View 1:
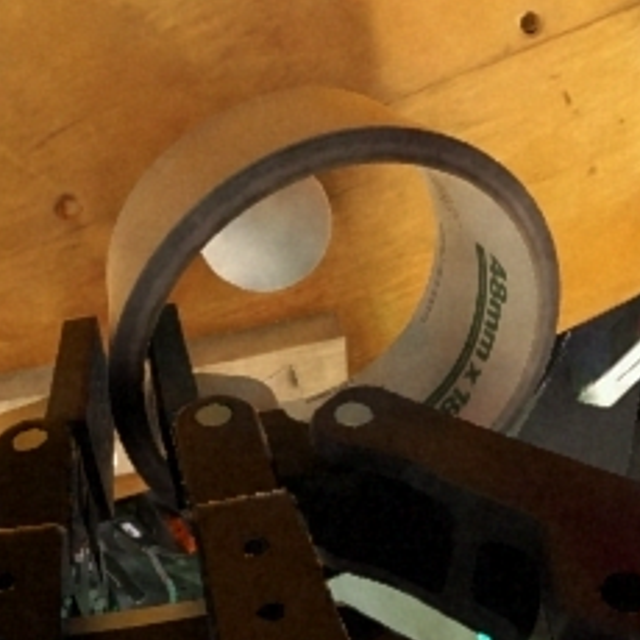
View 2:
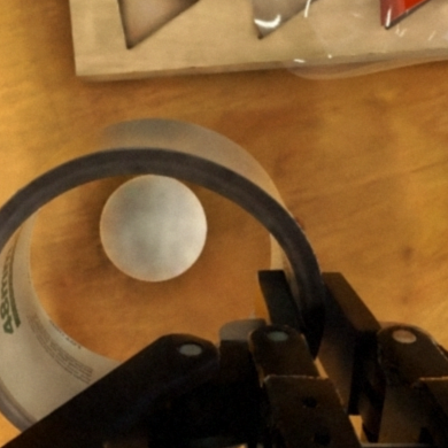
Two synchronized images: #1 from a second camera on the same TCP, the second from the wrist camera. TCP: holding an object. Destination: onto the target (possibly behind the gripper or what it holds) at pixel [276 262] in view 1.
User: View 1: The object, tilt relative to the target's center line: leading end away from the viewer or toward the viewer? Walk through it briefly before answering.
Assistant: If it were straight, the object would be seen about 40° from end-on
It's seen about 28° from end-on
Its back end leans 40 - 28 = 12° toward the viewer, so its leading end points away from the viewer
Final answer: away

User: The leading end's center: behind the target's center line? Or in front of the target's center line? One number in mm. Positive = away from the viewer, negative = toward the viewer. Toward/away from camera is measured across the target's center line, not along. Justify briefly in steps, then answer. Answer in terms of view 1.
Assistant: Leading end at (294, 271), target at (276, 262)
Gap along the axis ≈ 13.9 mm
Pushed straight on, it lands at (283, 239)
Its miss has a component of 19.5 px toward the viewer
Scale that way ≈ 2.96 px/mm
Offset = 19.5 / 2.96 = 6.6 mm
Final answer: -6.6

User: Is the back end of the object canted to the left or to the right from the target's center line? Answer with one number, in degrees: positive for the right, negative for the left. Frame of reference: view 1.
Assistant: 7
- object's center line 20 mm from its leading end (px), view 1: (318, 306)
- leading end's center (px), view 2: (148, 257)
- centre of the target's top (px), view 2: (153, 232)
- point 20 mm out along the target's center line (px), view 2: (154, 236)
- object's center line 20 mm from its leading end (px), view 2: (144, 281)
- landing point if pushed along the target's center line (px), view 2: (148, 253)

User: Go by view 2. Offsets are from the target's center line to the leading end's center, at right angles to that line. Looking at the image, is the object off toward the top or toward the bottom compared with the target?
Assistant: It's off toward the bottom of the image.
